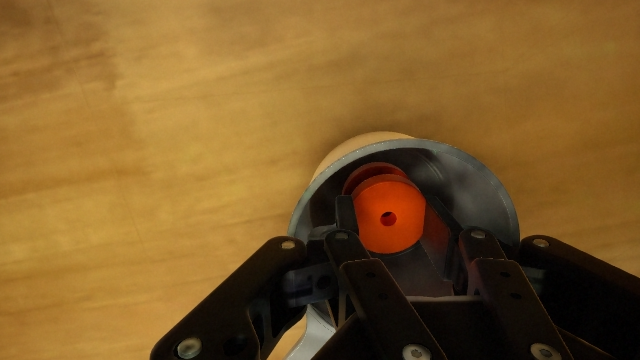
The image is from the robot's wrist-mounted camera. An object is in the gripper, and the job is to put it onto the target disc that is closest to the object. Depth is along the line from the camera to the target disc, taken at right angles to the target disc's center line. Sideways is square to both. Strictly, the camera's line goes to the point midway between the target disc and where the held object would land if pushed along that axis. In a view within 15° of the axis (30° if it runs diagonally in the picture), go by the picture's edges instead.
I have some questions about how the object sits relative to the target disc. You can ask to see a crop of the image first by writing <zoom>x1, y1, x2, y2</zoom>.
<zoom>300, 120, 460, 280</zoom>
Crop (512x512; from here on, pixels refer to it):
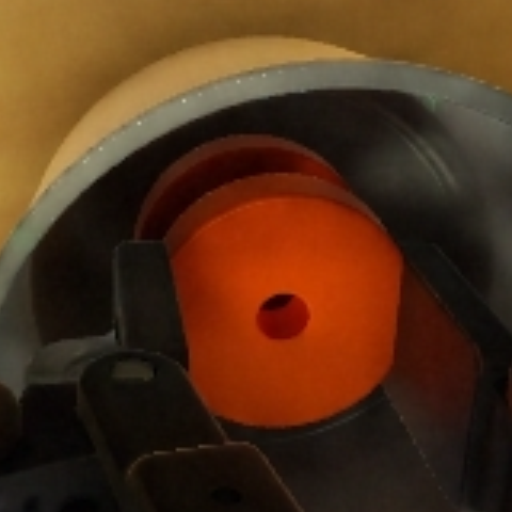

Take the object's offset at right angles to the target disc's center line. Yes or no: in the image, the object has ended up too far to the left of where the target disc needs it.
No

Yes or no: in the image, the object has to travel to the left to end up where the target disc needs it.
Yes
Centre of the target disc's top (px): (255, 264)
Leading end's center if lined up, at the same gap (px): (260, 277)
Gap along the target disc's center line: 5 mm

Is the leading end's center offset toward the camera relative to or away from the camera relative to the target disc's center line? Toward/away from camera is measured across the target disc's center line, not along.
Away
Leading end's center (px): (271, 287)

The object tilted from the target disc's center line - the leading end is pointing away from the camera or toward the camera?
Toward
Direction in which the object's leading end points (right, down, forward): [0.00, -0.35, 0.94]
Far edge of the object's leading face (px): (313, 386)
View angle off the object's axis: 27 degrees
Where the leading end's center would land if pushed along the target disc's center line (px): (265, 274)
